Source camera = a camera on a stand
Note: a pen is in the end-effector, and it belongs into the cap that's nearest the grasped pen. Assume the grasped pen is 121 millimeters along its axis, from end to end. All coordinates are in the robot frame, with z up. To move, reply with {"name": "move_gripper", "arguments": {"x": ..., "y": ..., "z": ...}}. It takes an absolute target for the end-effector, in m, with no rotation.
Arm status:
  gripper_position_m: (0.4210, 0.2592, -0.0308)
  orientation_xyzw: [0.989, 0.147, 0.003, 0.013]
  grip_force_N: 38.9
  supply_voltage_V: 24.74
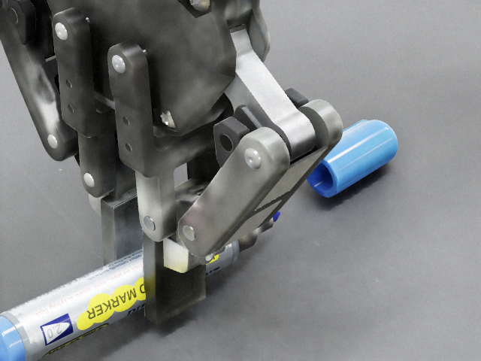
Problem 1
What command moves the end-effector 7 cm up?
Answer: {"name": "move_gripper", "arguments": {"x": 0.4210, "y": 0.2592, "z": 0.0392}}
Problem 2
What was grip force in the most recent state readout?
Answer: 38.9 N
